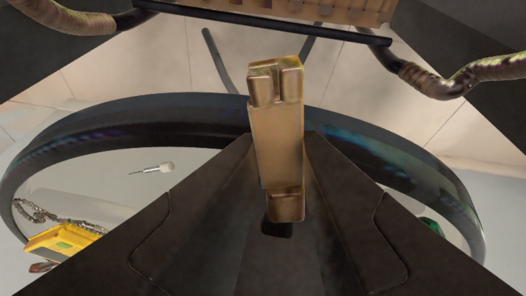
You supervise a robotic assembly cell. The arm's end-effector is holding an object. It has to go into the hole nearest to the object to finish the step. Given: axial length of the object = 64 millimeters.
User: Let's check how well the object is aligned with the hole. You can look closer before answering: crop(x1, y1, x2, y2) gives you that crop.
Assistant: crop(180, 76, 400, 296)
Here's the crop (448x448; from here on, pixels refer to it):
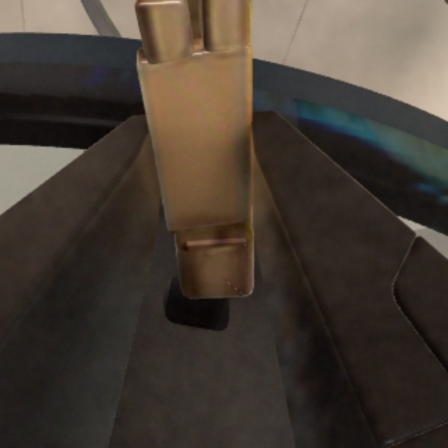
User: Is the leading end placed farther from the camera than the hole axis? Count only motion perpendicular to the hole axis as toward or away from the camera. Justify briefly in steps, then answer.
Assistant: Leading end at (216, 278), hole at (196, 301)
Gap along the axis ≈ 30.7 mm
Pushed straight in, it lands at (196, 338)
Its miss has a component of 35.0 px closer to the camera
Scale that way ≈ 3.56 px/mm
Offset = 35.0 / 3.56 = 9.8 mm
=> No
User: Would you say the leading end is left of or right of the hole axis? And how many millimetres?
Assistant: Right, 2.9 mm
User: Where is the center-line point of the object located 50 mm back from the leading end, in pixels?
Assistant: (198, 73)
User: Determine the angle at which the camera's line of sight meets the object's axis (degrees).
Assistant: 34°
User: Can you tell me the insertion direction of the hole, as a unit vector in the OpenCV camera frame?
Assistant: [-0.09, 0.71, 0.70]
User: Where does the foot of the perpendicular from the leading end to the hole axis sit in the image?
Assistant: (214, 237)
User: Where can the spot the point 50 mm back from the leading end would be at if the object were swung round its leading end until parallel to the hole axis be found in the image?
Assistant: (276, 90)
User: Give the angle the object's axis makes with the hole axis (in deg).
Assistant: 13°
